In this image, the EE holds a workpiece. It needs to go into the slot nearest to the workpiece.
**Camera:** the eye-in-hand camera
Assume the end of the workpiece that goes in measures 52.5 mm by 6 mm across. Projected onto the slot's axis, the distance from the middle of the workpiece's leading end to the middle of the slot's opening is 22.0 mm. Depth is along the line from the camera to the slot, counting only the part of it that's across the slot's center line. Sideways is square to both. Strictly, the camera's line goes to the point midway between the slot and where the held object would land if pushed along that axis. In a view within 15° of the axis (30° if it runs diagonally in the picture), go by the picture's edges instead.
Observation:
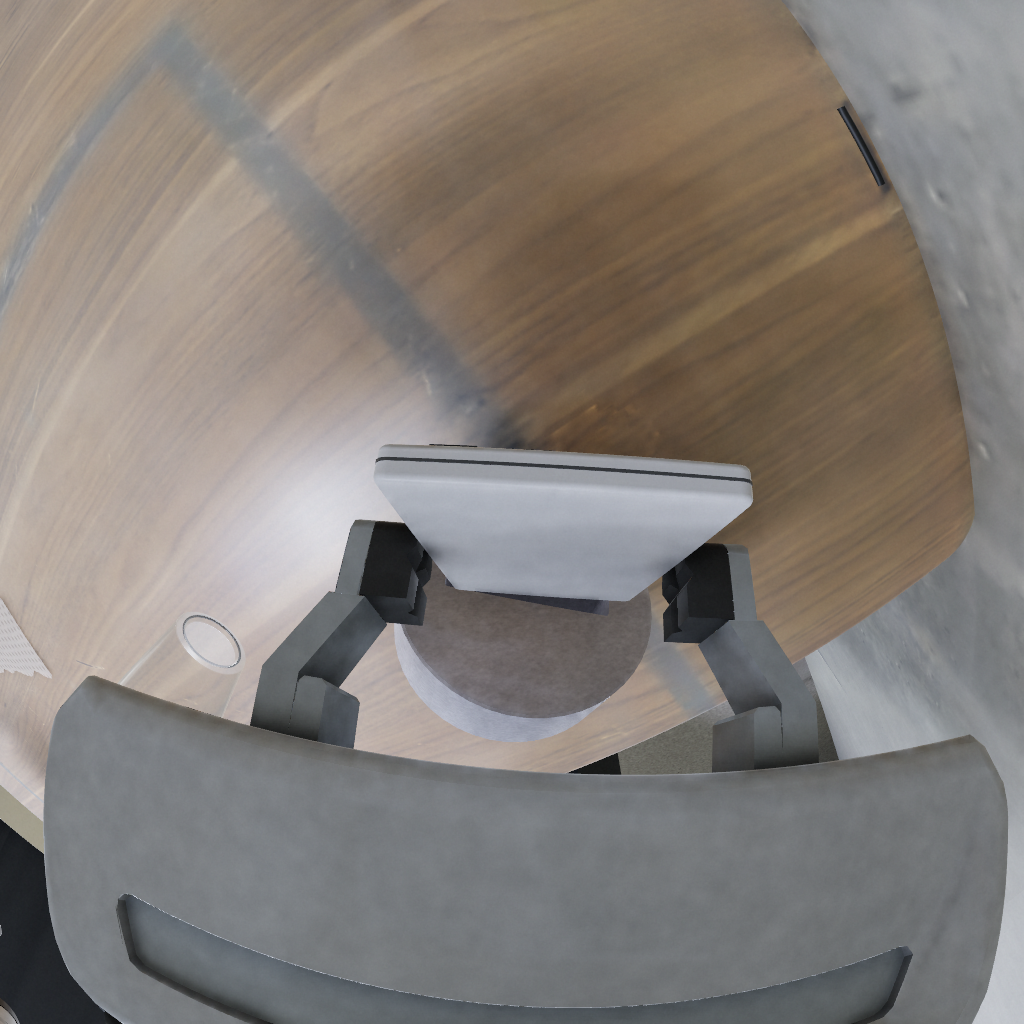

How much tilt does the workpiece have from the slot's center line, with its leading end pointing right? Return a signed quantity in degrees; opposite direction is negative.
3
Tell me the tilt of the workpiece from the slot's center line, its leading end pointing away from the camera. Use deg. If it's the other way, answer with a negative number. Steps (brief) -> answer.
If it were straight, the workpiece would be seen about 34° from end-on
It's seen about 12° from end-on
Its rear end leans 34 - 12 = 22° towards the camera, so its leading end points away from the camera
Final answer: 22
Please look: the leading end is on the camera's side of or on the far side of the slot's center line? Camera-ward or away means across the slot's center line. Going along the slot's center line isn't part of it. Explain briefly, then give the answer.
Leading end at (541, 587), slot at (529, 587)
Gap along the axis ≈ 22.0 mm
Pushed straight in, it lands at (524, 620)
Its miss has a component of 31.7 px towards the camera
Scale that way ≈ 2.54 px/mm
Offset = 31.7 / 2.54 = 12.5 mm
Final answer: camera's side
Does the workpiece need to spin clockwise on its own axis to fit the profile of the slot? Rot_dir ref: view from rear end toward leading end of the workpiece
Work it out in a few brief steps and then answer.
Across its leading end, its midline runs from (455, 580) to (625, 592)
Matched to the slot, that would run from (456, 575) to (625, 597)
So it's rolled about 3° counterclockwise
Final answer: yes
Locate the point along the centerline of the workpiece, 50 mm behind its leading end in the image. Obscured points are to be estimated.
(555, 536)
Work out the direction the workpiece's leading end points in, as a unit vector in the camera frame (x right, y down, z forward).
[0.00, 0.34, 0.94]
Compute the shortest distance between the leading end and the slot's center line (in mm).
12.9 mm
